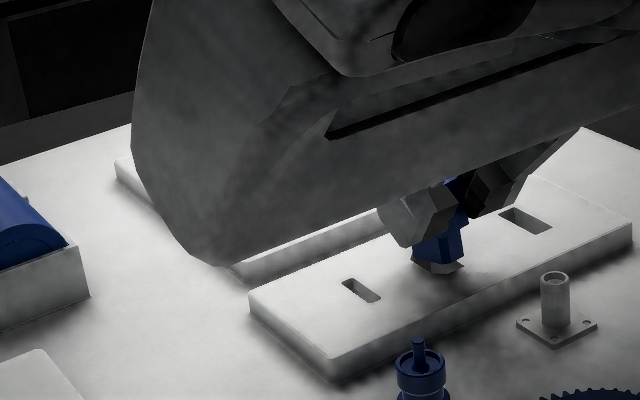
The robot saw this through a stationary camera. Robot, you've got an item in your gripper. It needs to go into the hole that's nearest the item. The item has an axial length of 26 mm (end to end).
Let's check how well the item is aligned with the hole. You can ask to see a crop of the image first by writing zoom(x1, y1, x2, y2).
zoom(390, 220, 490, 320)
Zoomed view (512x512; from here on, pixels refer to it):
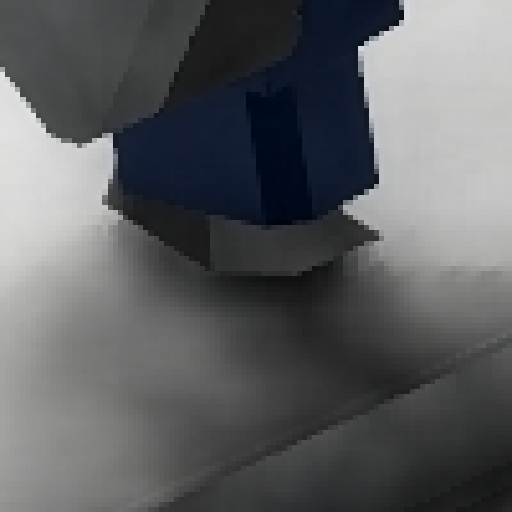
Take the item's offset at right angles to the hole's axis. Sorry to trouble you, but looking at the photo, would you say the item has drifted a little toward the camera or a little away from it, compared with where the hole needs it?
toward
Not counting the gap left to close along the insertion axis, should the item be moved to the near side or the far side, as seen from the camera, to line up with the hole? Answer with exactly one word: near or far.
far
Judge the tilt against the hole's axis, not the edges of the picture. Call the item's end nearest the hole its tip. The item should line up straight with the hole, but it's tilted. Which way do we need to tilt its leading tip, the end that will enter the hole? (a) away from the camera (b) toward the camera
a
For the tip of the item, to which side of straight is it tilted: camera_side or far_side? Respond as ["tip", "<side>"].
["tip", "camera_side"]
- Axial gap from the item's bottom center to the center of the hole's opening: 2.7 mm
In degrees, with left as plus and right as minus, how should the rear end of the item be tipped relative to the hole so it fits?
-4°
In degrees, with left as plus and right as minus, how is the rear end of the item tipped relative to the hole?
+4°
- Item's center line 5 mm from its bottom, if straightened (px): [231, 113]
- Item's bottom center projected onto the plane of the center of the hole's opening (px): [240, 222]
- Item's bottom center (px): [237, 184]
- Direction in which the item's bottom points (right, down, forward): [0.18, 0.92, 0.34]
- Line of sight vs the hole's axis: 60 degrees
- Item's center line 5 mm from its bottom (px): [225, 109]
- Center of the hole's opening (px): [224, 207]
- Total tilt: 8 degrees
